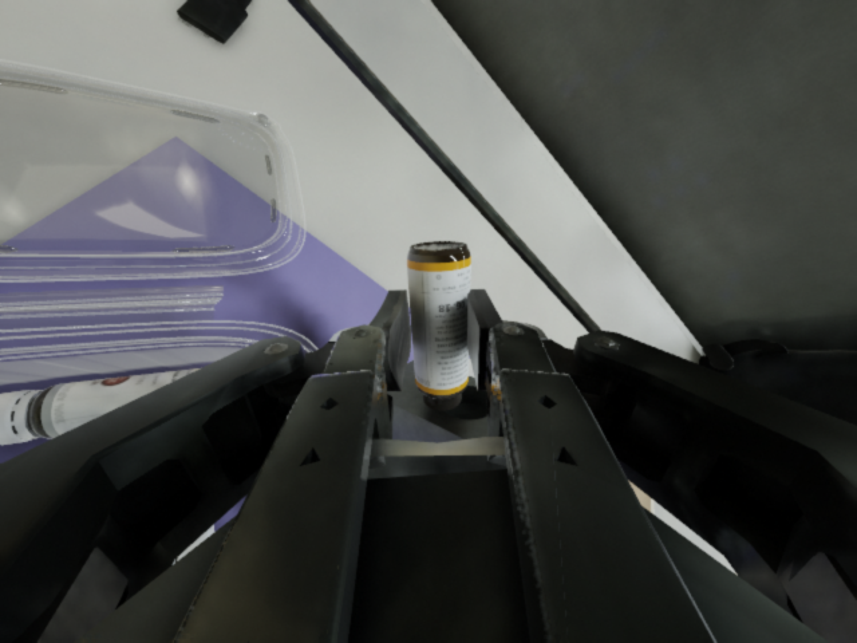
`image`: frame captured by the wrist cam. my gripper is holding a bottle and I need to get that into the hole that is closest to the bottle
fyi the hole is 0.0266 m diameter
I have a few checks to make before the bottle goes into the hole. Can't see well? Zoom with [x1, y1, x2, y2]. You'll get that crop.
[250, 200, 550, 500]
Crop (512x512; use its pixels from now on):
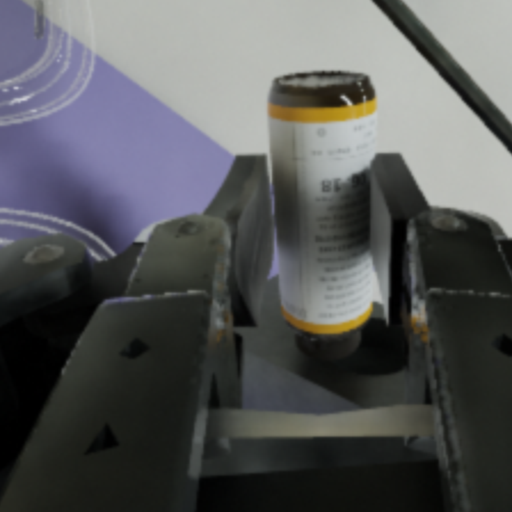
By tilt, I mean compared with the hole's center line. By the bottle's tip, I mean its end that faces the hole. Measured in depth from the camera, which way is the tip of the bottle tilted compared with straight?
Away from the camera
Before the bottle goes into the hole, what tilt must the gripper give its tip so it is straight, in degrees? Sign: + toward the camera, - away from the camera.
+4.5°
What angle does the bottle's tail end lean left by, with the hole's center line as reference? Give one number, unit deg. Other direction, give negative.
-0.4
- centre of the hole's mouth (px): [370, 343]
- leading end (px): [327, 337]
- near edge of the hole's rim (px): [372, 375]
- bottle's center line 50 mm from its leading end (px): [323, 165]
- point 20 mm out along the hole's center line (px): [370, 280]
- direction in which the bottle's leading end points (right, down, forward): [0.04, 0.91, 0.41]
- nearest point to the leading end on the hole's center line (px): [370, 334]
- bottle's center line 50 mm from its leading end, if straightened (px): [322, 161]
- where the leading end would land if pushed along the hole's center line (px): [327, 346]
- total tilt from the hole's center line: 4.5°
